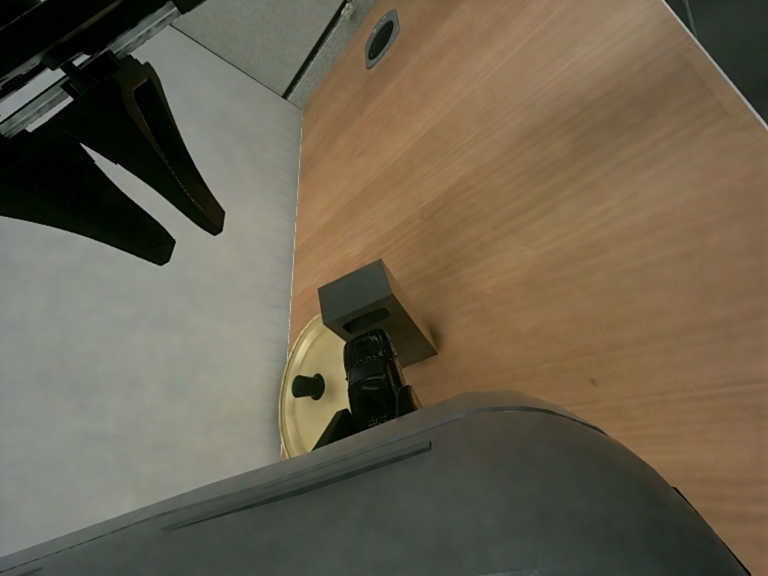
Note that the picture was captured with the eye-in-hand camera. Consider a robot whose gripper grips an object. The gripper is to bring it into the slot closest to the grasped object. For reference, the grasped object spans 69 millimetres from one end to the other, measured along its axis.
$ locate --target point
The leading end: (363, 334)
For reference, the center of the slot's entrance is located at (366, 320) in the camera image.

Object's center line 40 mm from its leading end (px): (381, 403)
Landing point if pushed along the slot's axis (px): (360, 321)
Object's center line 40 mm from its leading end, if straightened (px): (379, 403)
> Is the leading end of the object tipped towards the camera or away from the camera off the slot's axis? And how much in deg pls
Towards, 1.2 degrees
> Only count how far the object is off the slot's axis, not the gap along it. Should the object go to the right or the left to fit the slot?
It should go to the right.
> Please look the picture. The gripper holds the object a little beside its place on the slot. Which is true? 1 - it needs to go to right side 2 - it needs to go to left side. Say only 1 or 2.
1
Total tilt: 1.4 degrees
